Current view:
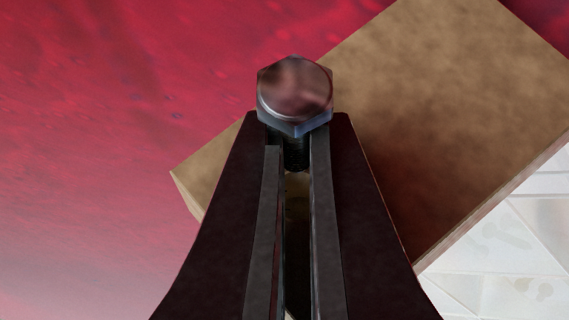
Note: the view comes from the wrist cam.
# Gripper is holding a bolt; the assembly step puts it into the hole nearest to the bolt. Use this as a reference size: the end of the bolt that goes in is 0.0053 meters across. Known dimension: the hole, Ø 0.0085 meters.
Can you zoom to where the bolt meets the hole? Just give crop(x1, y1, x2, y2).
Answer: crop(200, 30, 430, 260)
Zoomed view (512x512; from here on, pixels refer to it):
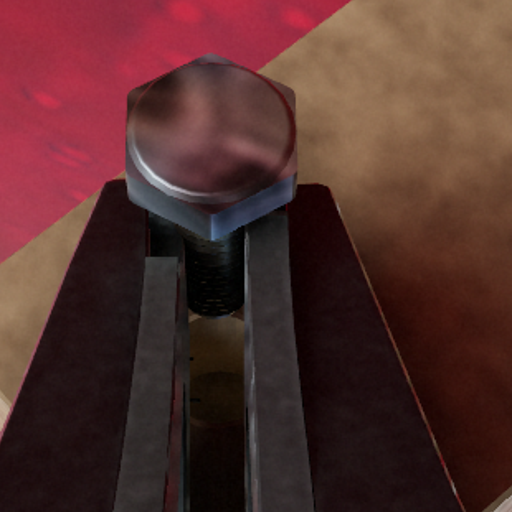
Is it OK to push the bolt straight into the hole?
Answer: Not yet. Tilt the bolt's back end 4.4° towards the camera, pivoting on its leading end. Move the bolt 2.5 mm towards the camera. Then guide it straight in.
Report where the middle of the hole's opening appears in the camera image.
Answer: (217, 368)
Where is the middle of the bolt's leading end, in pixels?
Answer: (214, 292)
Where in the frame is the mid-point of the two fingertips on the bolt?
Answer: (214, 237)
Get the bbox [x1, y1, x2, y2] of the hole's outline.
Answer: [159, 315, 274, 422]
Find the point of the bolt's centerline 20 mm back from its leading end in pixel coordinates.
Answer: (211, 130)
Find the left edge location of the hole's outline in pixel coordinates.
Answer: (159, 371)
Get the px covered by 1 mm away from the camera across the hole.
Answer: 12.8
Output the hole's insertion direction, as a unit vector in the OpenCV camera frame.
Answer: [0.04, 0.39, 0.92]
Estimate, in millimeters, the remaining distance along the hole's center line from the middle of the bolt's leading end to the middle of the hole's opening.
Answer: 8.4 mm
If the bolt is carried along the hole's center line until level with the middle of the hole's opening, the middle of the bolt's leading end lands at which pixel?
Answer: (216, 336)
